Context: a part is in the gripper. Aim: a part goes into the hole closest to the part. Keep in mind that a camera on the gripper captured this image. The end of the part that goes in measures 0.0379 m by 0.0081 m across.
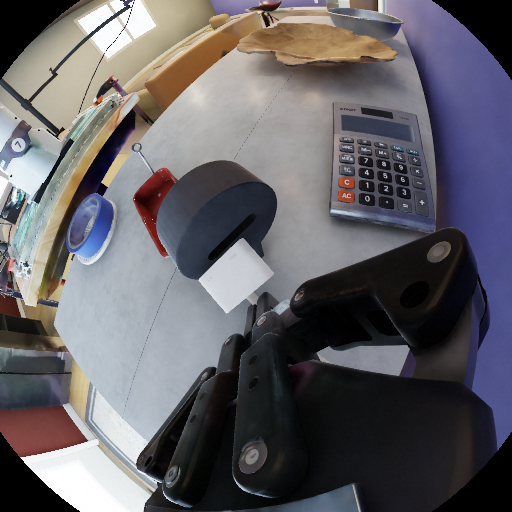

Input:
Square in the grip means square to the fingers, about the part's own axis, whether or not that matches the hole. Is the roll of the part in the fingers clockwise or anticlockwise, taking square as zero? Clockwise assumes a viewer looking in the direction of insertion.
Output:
Anticlockwise

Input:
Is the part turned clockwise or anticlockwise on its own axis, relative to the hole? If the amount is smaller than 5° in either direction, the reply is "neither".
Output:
Anticlockwise

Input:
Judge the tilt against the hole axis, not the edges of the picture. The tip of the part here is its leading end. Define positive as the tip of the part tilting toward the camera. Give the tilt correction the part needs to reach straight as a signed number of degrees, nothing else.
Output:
-19
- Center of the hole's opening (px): x=232, y=236
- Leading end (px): x=219, y=260
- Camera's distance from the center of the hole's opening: 12.7 cm
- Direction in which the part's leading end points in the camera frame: [-0.66, -0.75, 0.07]
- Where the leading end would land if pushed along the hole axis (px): x=213, y=252
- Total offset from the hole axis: 14 mm
